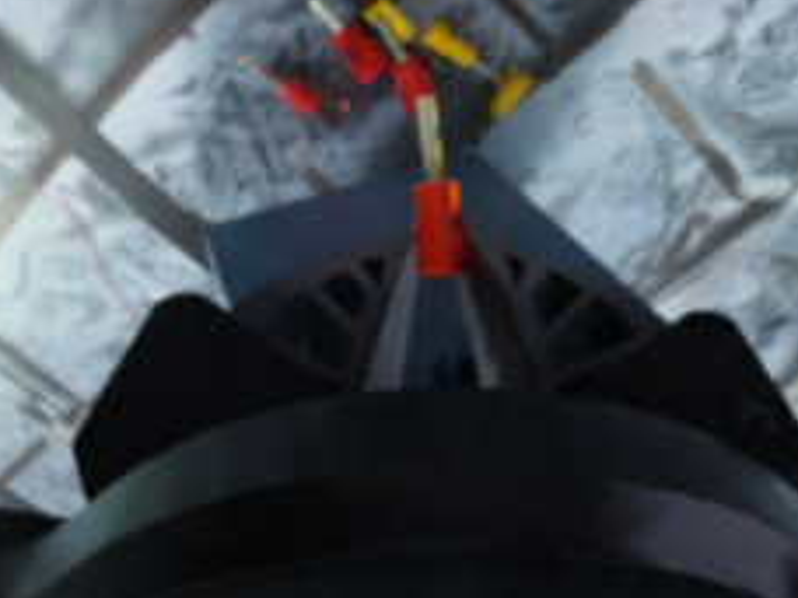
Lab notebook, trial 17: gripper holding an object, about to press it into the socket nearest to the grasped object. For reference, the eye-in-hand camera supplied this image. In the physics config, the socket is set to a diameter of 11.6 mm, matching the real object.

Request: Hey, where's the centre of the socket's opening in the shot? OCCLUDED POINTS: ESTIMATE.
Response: (455, 372)
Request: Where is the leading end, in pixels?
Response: (444, 270)
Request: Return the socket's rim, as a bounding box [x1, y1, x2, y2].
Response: [427, 354, 483, 391]
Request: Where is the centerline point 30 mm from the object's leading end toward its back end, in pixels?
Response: (429, 109)
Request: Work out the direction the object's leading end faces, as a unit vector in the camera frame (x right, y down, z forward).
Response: [0.09, 0.99, 0.10]
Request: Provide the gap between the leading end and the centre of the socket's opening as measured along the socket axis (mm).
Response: 28 mm
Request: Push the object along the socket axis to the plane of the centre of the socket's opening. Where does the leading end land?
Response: (456, 381)
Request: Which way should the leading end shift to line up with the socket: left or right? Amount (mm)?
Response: 0 mm
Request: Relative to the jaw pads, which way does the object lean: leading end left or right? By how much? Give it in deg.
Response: right, 7°
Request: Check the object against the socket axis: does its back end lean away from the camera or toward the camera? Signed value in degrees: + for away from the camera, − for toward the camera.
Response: 24
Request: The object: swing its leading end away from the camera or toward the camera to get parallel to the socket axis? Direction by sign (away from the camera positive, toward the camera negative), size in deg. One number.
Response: 24
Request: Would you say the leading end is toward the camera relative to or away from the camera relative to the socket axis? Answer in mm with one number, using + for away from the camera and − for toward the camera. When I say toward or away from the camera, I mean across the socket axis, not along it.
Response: -3
